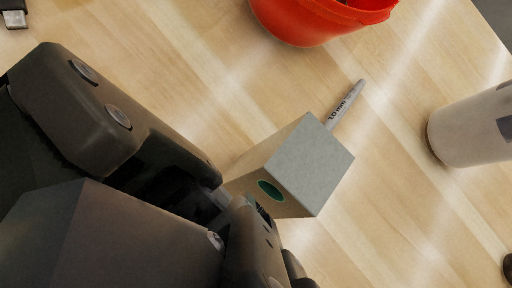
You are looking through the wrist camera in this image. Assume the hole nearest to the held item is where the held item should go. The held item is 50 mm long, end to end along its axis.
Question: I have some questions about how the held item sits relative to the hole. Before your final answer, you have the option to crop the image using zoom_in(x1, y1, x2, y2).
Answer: zoom_in(210, 130, 310, 230)
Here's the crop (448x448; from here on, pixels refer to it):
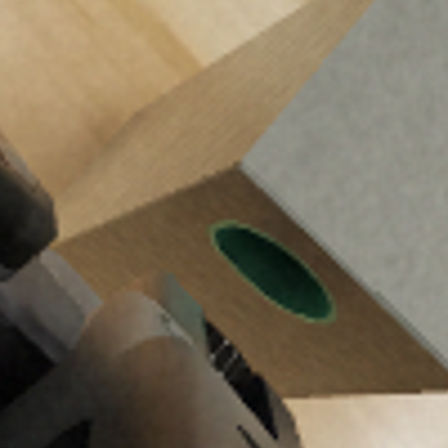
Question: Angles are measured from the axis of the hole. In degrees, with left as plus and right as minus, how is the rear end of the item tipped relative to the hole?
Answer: +7°
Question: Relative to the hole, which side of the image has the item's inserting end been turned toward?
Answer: Right
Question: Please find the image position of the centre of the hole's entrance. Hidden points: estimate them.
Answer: (271,271)
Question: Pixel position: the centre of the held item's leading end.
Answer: (216,347)
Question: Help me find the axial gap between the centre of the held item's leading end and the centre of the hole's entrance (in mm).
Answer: 11
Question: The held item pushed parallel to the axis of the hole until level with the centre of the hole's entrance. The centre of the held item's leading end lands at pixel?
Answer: (273,273)
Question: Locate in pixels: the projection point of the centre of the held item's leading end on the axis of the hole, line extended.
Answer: (213,345)
